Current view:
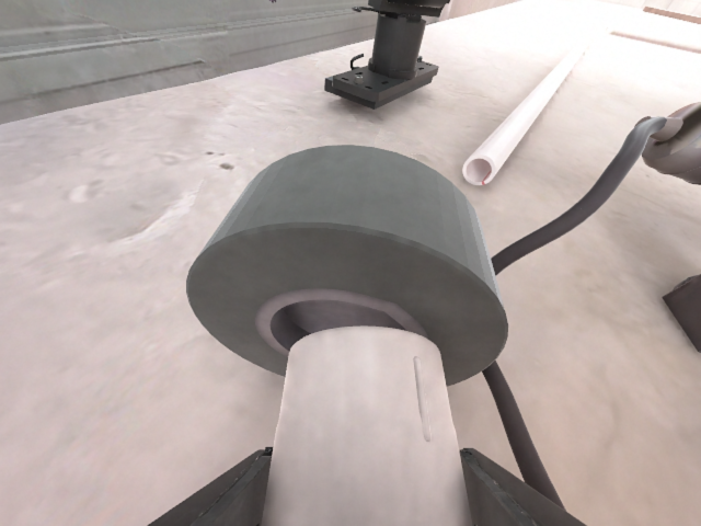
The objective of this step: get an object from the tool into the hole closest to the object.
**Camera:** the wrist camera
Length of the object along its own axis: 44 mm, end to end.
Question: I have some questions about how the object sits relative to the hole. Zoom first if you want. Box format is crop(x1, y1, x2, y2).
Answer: crop(150, 146, 530, 526)
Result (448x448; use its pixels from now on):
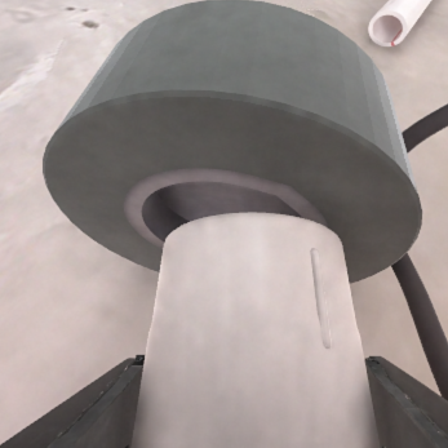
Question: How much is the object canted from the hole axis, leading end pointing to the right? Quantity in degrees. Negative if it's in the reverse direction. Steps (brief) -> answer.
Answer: Leading end at [252, 247]
30 mm back along its center line: [253, 409]
If it were straight, that would be at [234, 406]
The difference has a component of 20.3 px to the right
At about 5.53 px/mm, that's 20.3 / 5.53 = 3.7 mm
Its back end leans asin(3.7 / 30) = 7° that way, so its leading end points to the left
=> -7
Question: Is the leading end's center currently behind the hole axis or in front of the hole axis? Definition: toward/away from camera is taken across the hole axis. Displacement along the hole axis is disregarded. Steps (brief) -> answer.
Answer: Leading end at [252, 247], hole at [224, 230]
Gap along the axis ≈ 4.9 mm
Pushed straight in, it lands at [254, 228]
Its miss has a component of 6.6 px toward the viewer
Scale that way ≈ 1.83 px/mm
Offset = 6.6 / 1.83 = 3.6 mm
=> In front
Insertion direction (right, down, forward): [0.14, -0.73, 0.67]
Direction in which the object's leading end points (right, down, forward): [0.02, -0.80, 0.61]
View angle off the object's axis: 71 deg
